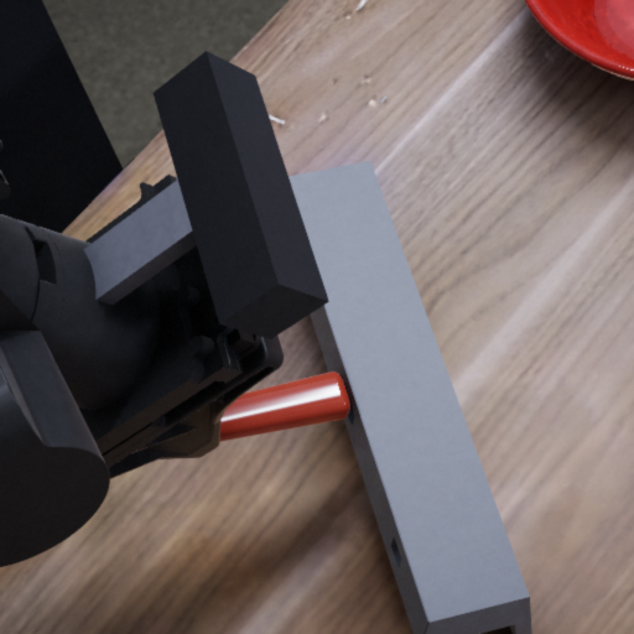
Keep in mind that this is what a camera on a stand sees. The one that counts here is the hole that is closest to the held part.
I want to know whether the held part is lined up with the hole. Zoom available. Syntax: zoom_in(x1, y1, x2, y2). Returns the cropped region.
zoom_in(160, 300, 390, 530)
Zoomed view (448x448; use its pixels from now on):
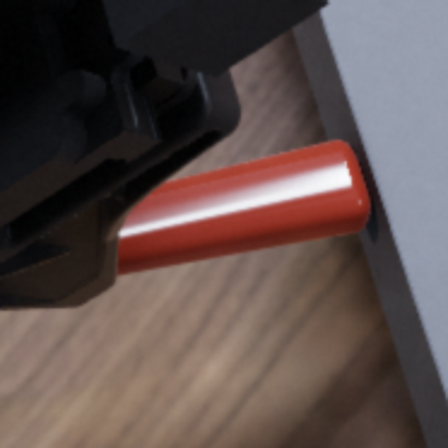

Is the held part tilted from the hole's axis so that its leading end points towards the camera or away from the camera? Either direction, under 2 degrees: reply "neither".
neither

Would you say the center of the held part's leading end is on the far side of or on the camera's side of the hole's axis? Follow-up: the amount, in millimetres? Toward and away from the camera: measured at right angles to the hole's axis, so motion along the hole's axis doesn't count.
Can't tell exactly from this view: somewhere between 13.0 mm to the camera's side and 1.0 mm to the camera's side. A closer look or another angle would help.

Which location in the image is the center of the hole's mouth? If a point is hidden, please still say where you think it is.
(363, 195)

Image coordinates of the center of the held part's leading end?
(362, 182)

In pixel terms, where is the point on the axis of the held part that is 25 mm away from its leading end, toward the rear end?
(252, 206)

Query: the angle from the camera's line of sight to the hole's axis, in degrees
78.4

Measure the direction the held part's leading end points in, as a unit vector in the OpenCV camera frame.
[0.96, -0.20, 0.20]

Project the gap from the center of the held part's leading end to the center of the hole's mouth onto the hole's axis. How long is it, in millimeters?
1.8 mm

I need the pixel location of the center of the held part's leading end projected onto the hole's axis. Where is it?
(355, 197)

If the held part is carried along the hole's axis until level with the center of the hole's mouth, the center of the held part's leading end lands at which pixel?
(370, 180)

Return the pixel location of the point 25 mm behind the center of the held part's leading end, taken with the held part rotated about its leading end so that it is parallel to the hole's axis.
(252, 207)

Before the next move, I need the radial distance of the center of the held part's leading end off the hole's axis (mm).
11.3
